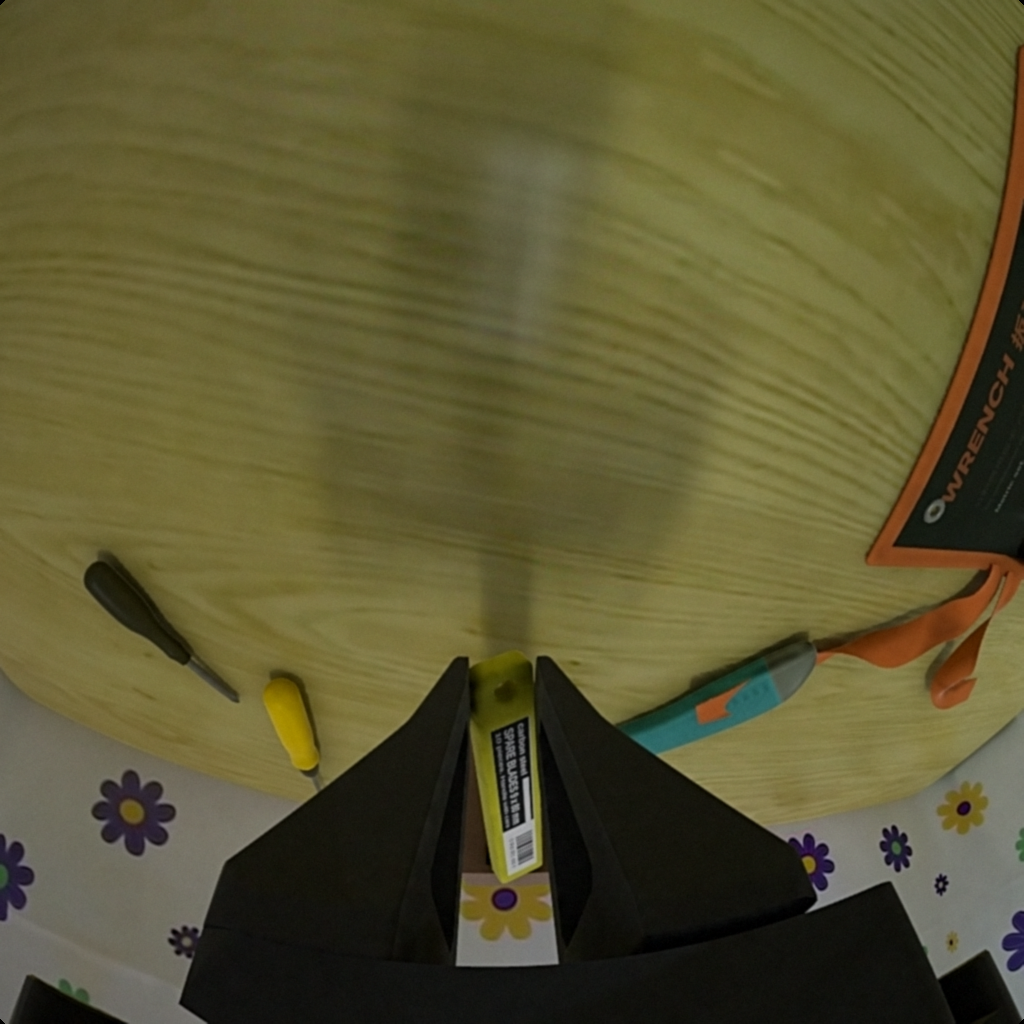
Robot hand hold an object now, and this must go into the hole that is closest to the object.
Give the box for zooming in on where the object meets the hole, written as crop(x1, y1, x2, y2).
crop(450, 790, 590, 930)
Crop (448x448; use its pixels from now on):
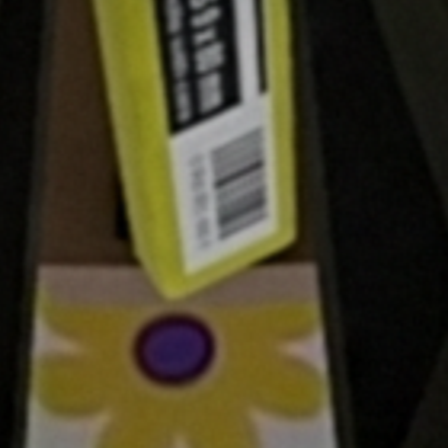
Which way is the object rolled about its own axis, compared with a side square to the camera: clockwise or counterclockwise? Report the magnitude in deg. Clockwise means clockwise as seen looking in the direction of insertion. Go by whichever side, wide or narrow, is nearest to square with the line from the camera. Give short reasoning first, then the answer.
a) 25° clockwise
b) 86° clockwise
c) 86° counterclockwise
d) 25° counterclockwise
Across its leading end, its midline runs from [150, 280] to [280, 217]
Square to the camera, that would run from [141, 254] to [290, 241]
So it's rolled about 25° counterclockwise
Final answer: d
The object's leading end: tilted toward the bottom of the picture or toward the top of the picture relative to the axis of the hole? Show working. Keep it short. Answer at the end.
Leading end at [216, 249]
50 mm back along its center line: [194, 19]
If it were straight, that would be at [203, 129]
The difference has a component of 115.2 px toward the top of the picture
At about 10.07 px/mm, that's 115.2 / 10.07 = 11.4 mm
Its rear end leans asin(11.4 / 50) = 13° that way, so its leading end points toward the bottom of the picture
Final answer: Down
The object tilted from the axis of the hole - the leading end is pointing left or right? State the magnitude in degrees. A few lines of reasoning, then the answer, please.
Leading end at [216, 249]
50 mm back along its center line: [194, 19]
If it were straight, that would be at [203, 129]
The difference has a component of 10.0 px left
At about 11.33 px/mm, that's 10.0 / 11.33 = 0.9 mm
Its rear end leans asin(0.9 / 50) = 1° that way, so its leading end points right
Final answer: Right, 1°
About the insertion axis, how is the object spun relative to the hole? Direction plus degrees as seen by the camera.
CCW 29°
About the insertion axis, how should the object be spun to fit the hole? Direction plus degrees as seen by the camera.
CW 29°
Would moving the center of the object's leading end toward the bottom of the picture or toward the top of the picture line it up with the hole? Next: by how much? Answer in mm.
Up, 6.7 mm
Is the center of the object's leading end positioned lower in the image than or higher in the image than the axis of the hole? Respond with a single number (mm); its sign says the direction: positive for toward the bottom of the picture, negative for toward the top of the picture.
6.7
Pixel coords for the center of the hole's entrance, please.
[182, 204]
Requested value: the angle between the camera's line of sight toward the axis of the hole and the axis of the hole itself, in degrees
15°
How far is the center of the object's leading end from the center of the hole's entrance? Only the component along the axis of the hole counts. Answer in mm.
Unclear when looking along the axis: about 0 to 13 mm. A side view would help.
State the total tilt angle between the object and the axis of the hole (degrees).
13°
